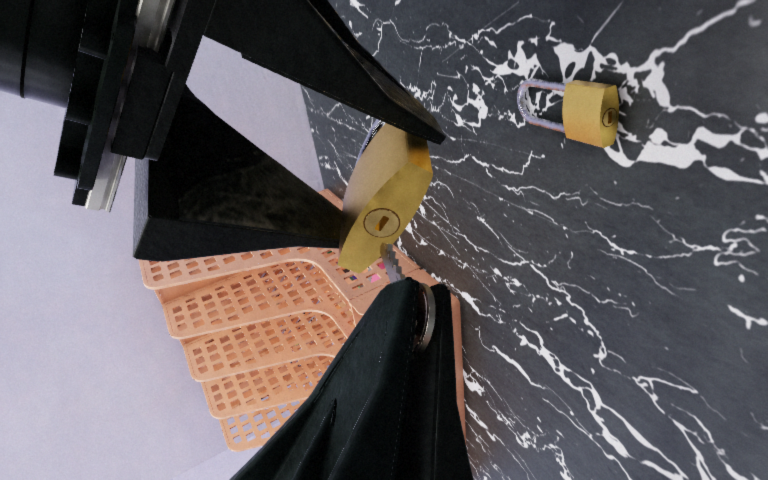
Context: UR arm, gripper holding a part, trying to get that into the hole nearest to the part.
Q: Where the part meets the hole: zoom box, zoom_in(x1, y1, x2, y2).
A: zoom_in(320, 180, 430, 290)
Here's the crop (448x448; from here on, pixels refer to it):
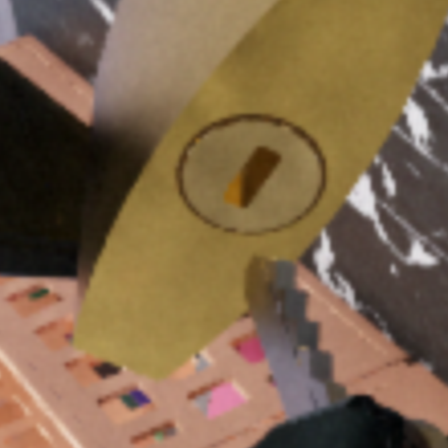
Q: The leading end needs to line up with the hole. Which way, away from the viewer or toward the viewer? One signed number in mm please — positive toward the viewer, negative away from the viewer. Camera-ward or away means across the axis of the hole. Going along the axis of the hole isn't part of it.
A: -0.5
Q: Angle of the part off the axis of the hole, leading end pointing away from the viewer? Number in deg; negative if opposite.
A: 4
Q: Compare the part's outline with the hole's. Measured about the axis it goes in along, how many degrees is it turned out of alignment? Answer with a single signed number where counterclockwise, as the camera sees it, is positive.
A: +10 degrees
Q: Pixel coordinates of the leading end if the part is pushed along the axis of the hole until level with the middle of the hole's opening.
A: [255, 173]
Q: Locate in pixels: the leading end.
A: [258, 264]
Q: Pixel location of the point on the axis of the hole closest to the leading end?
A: [254, 269]
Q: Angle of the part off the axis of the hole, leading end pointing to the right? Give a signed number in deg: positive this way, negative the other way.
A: -12
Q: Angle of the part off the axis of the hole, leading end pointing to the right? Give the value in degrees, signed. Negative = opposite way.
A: -12
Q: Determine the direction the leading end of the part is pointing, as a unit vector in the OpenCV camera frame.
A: [-0.22, -0.56, 0.80]
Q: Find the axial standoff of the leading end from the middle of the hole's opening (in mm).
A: 11.3 mm
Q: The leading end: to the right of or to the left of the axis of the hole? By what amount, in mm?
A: Right, 0.3 mm
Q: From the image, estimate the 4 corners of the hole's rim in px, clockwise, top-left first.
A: [258, 143], [284, 155], [245, 210], [219, 199]
